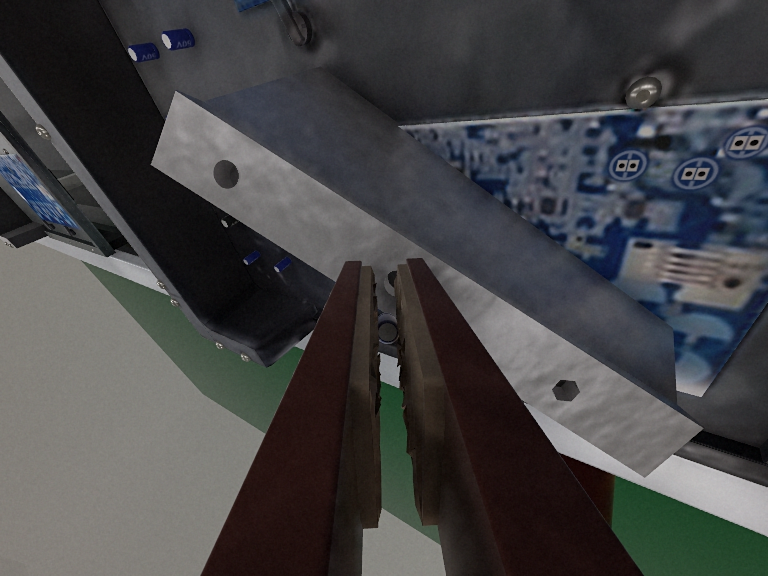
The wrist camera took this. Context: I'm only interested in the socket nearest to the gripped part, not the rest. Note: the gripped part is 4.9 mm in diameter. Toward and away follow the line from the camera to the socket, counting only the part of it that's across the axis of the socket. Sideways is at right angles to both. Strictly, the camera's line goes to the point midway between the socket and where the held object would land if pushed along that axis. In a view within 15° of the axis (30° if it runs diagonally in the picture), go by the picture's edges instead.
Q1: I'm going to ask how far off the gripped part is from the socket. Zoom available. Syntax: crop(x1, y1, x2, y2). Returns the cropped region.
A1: crop(320, 260, 460, 400)
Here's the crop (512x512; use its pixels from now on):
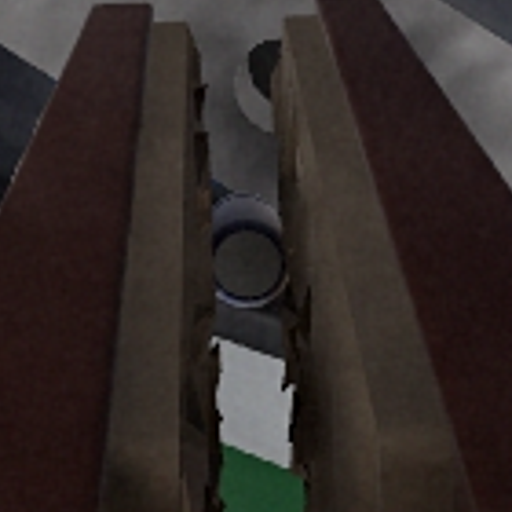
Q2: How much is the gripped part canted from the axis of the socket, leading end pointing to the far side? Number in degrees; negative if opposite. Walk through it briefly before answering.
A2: Leading end at (242, 230)
10 mm back along its center line: (246, 261)
If it were straight, that would be at (218, 294)
The difference has a component of 39.4 px to the near side
At about 16.54 px/mm, that's 39.4 / 16.54 = 2.4 mm
Its tail end leans asin(2.4 / 10) = 14° that way, so its leading end points to the far side
=> 14
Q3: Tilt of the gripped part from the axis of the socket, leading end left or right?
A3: left
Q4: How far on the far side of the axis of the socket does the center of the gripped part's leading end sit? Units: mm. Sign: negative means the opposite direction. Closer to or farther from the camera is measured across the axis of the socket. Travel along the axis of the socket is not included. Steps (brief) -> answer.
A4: Leading end at (242, 230), socket at (284, 86)
Gap along the axis ≈ 5.9 mm
Pushed straight in, it lands at (254, 199)
Its miss has a component of 115.2 px to the far side
Scale that way ≈ 14.11 px/mm
Offset = 115.2 / 14.11 = 8.2 mm
=> 8.2
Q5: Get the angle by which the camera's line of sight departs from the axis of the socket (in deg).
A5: 15°
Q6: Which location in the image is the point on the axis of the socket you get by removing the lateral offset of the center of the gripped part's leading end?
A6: (274, 110)
